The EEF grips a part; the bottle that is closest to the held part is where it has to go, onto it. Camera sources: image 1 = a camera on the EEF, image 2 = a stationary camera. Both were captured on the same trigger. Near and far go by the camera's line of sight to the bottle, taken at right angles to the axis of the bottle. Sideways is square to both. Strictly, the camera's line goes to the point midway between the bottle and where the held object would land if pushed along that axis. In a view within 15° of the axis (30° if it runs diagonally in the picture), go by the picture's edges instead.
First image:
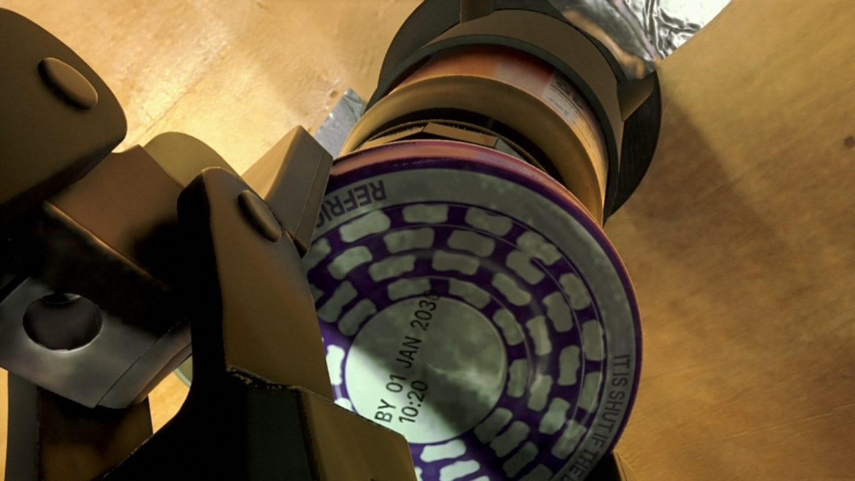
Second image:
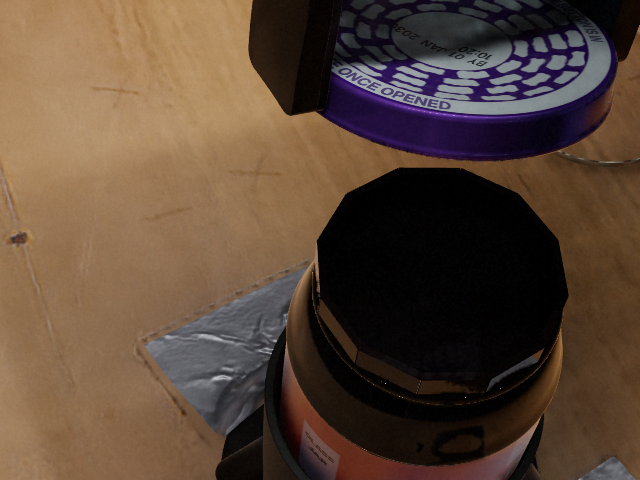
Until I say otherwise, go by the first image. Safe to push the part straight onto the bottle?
Not yet. Tilt the part's back end 15.9° to the left and 12.9° away from the viewer, pivoting on its leading end. Move the part 4.9 mm to the left and 13.6 mm away from the viewer. Then slide it straight on.
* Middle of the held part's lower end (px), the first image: (421, 351)
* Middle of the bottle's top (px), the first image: (435, 262)
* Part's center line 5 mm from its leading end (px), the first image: (425, 365)
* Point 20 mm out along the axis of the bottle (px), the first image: (414, 302)
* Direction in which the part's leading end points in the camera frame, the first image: [-0.12, -0.31, 0.94]
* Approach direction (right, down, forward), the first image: [0.22, -0.39, 0.90]
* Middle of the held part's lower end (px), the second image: (446, 71)
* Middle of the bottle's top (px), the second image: (442, 267)
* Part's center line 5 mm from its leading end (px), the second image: (450, 49)
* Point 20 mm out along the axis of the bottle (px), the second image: (456, 221)
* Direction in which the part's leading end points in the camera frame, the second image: [-0.08, 0.80, 0.60]
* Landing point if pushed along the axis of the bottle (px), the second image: (410, 222)
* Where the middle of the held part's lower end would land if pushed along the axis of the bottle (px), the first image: (479, 222)
